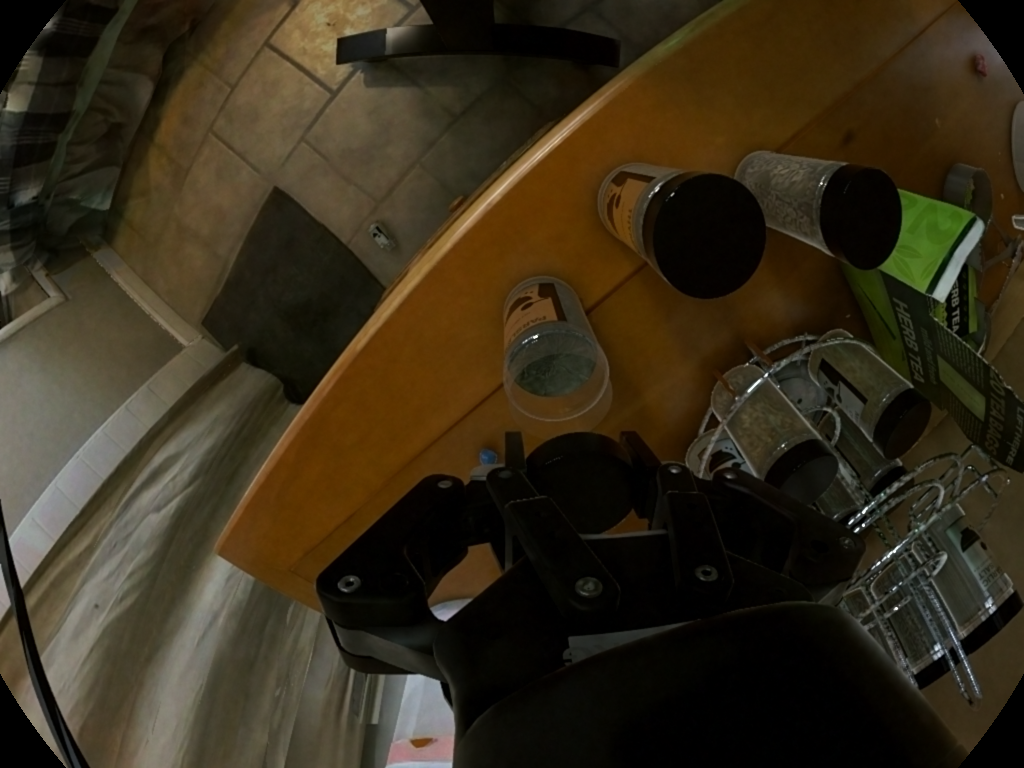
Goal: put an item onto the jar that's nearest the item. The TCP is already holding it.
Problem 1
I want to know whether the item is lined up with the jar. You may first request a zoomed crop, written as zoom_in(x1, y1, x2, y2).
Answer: zoom_in(450, 240, 730, 520)
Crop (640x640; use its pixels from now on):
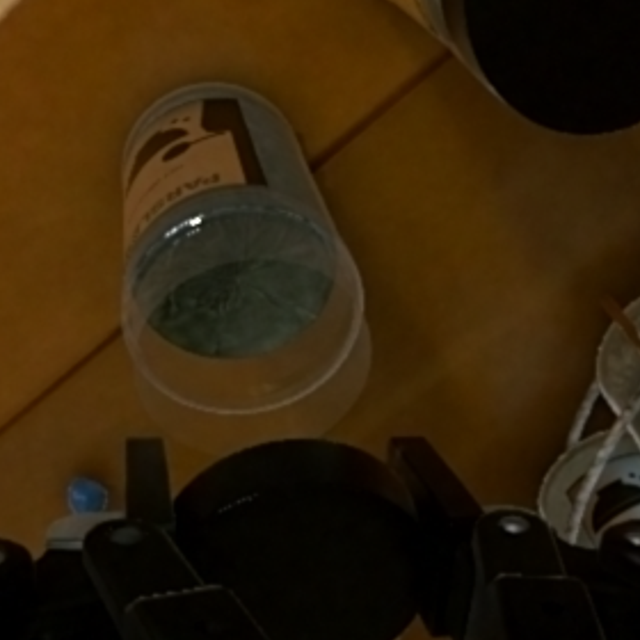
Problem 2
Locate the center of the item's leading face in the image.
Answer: (288, 545)
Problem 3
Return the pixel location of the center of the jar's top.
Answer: (244, 320)
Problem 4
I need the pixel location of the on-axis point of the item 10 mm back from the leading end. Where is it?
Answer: (296, 585)
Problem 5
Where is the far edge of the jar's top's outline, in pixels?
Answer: (263, 414)
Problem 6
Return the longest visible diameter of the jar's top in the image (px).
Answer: 242
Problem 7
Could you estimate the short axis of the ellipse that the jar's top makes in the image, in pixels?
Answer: 205
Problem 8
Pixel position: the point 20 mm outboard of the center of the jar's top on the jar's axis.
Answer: (258, 385)
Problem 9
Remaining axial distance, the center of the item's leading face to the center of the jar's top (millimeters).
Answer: 30.3 mm
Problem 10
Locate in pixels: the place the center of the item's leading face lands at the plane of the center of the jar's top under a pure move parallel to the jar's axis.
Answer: (266, 434)
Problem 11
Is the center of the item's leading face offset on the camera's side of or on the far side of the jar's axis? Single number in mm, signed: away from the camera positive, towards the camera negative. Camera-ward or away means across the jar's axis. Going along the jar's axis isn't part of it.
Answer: 26.8
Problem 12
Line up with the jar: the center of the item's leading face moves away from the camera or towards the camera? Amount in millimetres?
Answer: 26.8 mm towards
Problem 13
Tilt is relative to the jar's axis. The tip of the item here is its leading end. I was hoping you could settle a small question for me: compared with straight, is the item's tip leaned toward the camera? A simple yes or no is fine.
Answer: No
